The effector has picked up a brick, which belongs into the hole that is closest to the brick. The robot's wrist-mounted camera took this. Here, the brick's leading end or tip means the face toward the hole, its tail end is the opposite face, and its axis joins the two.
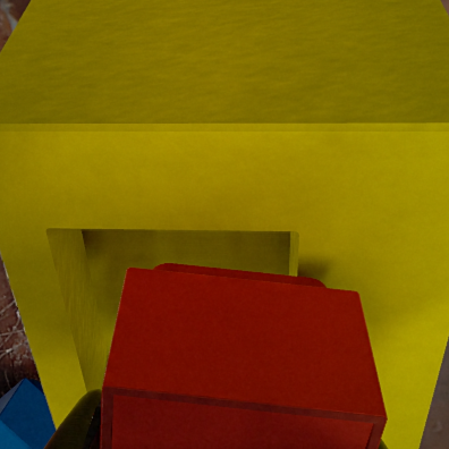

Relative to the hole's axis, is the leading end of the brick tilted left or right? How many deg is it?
0°

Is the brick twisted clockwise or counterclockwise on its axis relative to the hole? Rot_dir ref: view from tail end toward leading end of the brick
Clockwise

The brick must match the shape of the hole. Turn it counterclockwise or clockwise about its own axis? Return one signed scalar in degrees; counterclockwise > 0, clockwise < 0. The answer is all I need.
7

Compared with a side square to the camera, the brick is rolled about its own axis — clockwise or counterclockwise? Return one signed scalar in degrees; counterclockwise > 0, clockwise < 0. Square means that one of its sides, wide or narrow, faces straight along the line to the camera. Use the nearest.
-5

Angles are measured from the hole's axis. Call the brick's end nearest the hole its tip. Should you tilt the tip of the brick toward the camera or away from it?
toward

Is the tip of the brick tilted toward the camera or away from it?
away
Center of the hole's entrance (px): (181, 341)
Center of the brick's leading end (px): (225, 368)
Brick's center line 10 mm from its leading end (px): (224, 426)
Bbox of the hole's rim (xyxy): [45, 228, 299, 431]
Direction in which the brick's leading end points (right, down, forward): [0.06, -0.46, 0.89]
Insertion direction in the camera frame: [0.07, -0.56, 0.82]
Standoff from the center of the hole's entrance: 4.4 mm
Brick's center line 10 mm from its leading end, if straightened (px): (223, 431)
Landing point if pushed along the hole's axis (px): (225, 344)
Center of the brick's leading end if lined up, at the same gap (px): (179, 366)
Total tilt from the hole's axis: 7°
